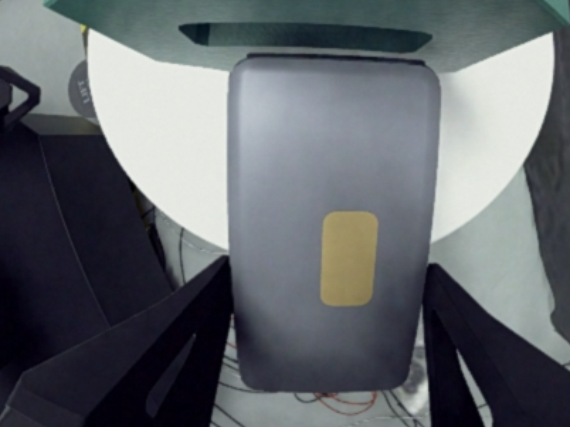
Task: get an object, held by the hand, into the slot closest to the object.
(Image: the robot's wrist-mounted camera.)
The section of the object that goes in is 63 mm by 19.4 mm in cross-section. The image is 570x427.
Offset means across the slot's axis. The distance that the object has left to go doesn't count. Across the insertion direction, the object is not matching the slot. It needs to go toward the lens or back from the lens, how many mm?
Toward the lens, 10.0 mm.

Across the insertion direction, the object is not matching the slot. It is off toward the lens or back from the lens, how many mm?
Back from the lens, 10.0 mm.

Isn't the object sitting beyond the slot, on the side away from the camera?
Yes

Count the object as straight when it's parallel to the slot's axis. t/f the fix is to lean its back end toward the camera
true

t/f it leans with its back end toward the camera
false

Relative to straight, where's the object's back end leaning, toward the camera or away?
It's leaning away from the camera.

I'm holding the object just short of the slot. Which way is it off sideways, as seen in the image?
Right.

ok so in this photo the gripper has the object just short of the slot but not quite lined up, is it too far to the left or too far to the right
too far to the right

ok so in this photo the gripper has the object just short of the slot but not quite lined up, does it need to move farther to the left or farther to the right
farther to the left
